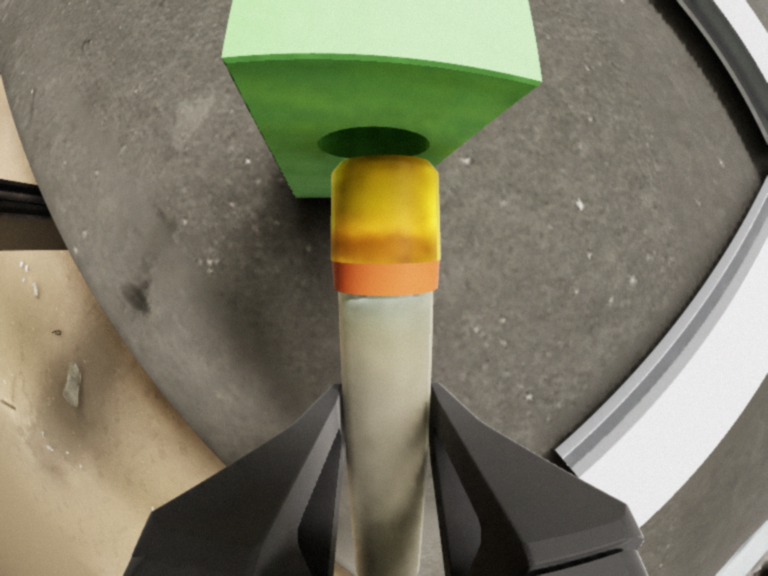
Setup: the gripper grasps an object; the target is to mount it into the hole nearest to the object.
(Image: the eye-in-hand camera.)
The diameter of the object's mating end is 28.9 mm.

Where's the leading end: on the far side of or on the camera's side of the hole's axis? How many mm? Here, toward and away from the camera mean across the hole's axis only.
Camera's side, 0.5 mm

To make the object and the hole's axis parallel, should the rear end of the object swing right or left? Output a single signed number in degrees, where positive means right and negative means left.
-1

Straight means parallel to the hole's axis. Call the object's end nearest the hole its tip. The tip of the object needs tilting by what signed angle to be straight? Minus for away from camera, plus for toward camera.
-5°
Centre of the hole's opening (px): (373, 145)
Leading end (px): (384, 163)
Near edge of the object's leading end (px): (385, 153)
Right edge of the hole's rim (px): (429, 146)
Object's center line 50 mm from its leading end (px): (386, 346)
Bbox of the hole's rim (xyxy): [317, 126, 429, 160]
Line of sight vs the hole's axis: 73°
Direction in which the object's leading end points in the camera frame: [-0.01, -0.99, -0.16]
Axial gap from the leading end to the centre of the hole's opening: 5.1 mm
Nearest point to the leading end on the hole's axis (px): (373, 163)
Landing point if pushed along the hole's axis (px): (384, 145)
